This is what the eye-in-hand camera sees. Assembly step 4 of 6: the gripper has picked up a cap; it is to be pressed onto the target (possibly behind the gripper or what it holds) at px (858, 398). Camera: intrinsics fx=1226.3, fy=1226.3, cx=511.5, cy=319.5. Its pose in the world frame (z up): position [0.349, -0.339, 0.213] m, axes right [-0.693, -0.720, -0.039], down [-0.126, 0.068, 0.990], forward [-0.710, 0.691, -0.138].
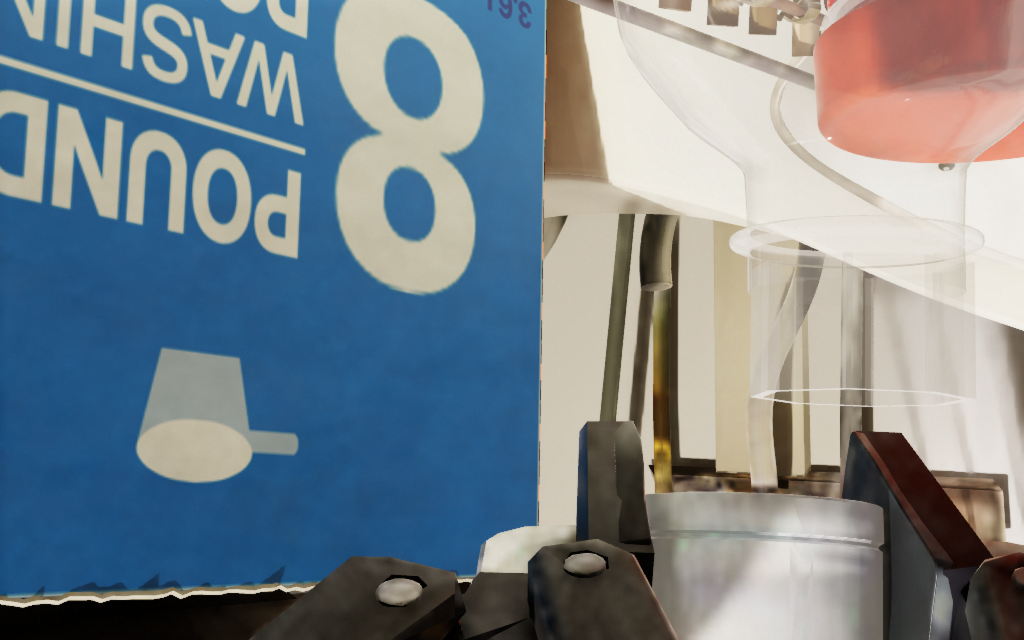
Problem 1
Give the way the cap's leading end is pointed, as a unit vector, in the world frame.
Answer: [-0.07, 0.05, -1.00]

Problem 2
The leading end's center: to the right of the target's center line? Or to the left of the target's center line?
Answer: Left

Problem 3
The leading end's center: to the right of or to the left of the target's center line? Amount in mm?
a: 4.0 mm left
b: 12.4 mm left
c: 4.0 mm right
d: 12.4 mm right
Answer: b

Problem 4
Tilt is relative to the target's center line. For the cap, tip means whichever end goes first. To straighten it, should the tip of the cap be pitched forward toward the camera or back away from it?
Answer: The tip should be pitched forward toward the camera.

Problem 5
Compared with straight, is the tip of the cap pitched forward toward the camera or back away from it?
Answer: The tip is pitched back away from the camera.

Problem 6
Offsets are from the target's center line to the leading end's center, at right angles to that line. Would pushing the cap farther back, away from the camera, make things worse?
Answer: Yes

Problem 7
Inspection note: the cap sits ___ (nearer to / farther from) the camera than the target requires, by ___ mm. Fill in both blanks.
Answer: Farther from, 2.5 mm

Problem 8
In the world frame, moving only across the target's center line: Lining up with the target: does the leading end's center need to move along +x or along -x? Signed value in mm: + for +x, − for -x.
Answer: -4.2

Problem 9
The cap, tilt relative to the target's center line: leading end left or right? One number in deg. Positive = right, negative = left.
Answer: -0.5

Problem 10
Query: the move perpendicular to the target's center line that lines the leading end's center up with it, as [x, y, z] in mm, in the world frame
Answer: [-4.2, -12.0, 0.0]
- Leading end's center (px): (754, 503)
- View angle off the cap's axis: 85.2°
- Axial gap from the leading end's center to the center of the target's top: 13.2 mm
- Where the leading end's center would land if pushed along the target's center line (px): (755, 398)
